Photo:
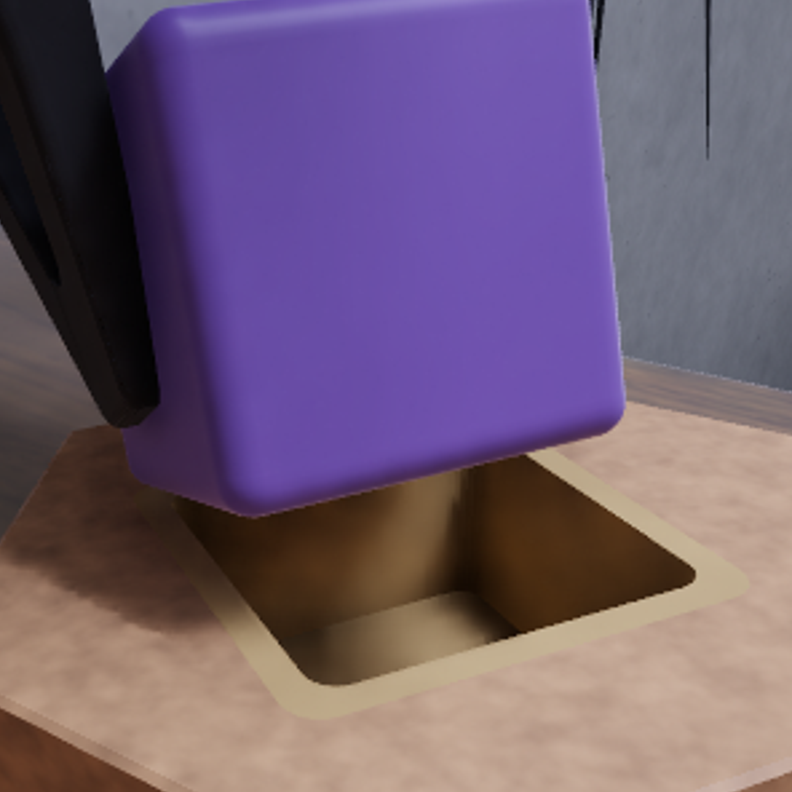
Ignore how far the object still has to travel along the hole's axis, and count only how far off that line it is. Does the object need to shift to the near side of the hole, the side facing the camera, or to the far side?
near

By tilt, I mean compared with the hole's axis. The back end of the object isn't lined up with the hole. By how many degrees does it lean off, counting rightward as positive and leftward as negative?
-9°

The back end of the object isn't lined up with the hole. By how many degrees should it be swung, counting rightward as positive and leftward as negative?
+9°

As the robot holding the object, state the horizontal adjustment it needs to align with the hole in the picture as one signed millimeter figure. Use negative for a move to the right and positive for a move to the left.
-6.3 mm

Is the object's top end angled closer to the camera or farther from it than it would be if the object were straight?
It's angled farther from the camera.

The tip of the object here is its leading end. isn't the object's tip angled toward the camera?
yes

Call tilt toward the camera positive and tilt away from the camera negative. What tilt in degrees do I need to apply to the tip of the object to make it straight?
-17°
